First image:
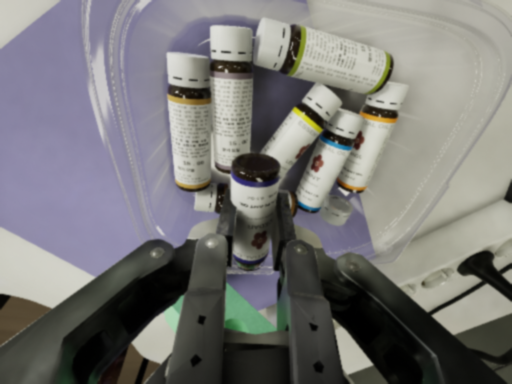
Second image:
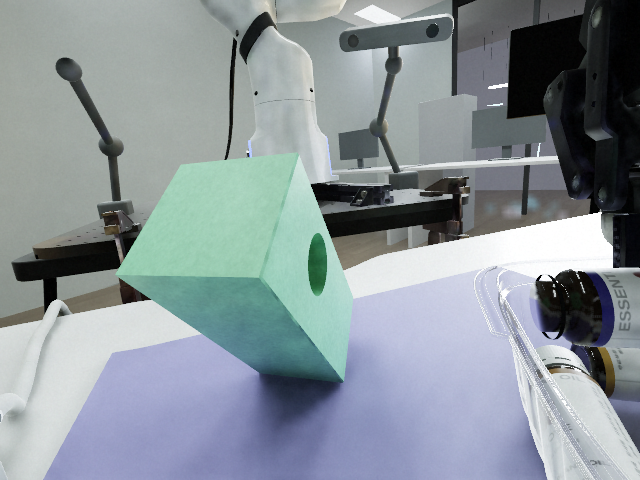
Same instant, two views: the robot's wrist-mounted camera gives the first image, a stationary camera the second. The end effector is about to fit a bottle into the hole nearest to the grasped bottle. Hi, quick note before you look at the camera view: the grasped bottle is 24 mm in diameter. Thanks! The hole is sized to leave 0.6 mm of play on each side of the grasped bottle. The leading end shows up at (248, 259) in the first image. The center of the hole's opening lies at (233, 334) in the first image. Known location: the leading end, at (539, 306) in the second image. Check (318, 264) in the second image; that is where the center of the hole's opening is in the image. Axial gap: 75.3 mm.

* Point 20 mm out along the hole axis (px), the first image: (235, 322)
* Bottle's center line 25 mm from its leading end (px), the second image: (631, 307)
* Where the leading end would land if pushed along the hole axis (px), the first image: (238, 318)
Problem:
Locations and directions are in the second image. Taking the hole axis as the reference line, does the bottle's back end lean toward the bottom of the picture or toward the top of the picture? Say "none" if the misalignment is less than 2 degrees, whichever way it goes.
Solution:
none
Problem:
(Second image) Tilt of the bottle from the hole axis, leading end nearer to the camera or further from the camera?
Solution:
Nearer
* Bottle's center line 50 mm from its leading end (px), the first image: (253, 197)
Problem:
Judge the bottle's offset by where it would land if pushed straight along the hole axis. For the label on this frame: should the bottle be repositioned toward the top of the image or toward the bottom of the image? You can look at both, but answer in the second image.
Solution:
Top
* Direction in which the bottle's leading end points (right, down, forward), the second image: [-0.97, 0.03, 0.23]
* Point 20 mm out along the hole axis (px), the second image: (368, 264)
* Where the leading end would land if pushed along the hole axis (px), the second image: (317, 297)
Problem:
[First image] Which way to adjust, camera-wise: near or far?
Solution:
Near.
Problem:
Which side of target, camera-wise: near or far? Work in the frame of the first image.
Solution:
Far.
